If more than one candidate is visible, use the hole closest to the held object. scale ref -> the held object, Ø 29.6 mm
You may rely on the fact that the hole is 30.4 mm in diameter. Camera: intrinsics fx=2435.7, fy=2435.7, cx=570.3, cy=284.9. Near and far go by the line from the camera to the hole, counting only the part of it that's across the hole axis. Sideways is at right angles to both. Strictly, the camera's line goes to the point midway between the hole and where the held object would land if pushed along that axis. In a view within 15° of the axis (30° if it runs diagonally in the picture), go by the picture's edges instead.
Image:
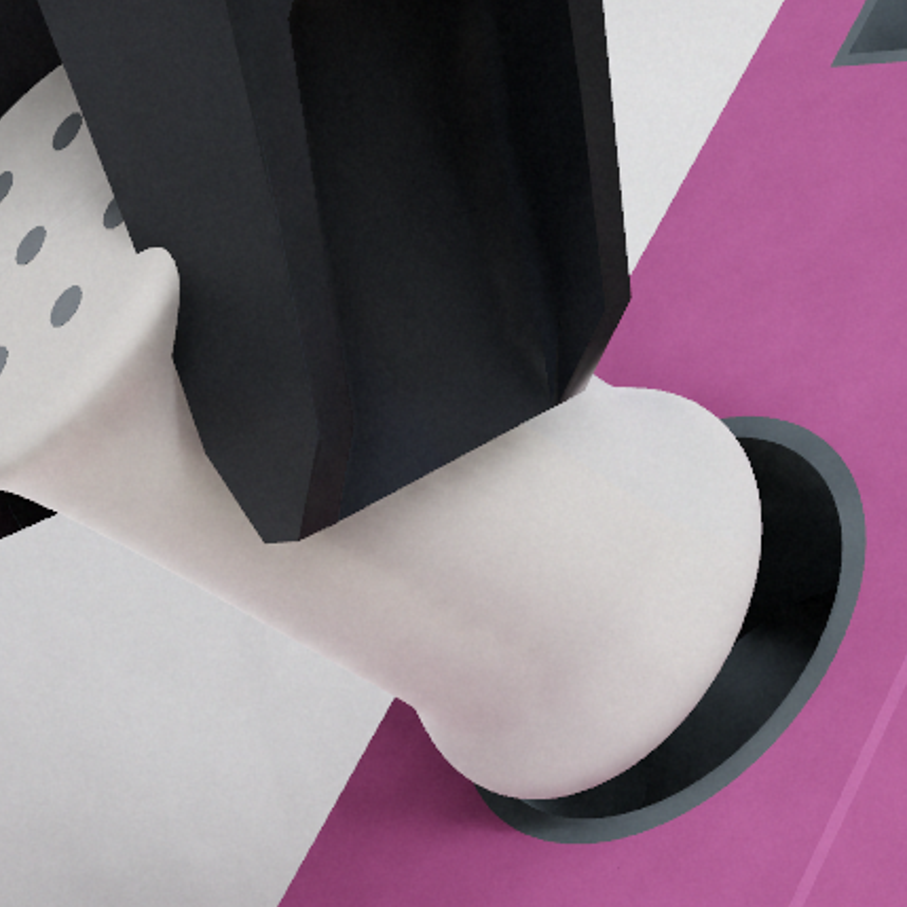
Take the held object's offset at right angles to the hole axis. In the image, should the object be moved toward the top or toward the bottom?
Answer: Top

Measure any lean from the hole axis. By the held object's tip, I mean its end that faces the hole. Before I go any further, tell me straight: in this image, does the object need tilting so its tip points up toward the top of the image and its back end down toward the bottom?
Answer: No

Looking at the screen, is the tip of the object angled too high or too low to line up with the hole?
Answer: Too high

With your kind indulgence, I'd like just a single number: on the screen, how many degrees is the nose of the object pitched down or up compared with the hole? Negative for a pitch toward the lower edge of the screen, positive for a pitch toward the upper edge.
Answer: +8°

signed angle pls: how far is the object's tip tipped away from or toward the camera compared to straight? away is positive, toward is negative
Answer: +4°

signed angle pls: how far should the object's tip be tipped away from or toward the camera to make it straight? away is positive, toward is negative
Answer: -4°

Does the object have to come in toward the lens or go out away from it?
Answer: in
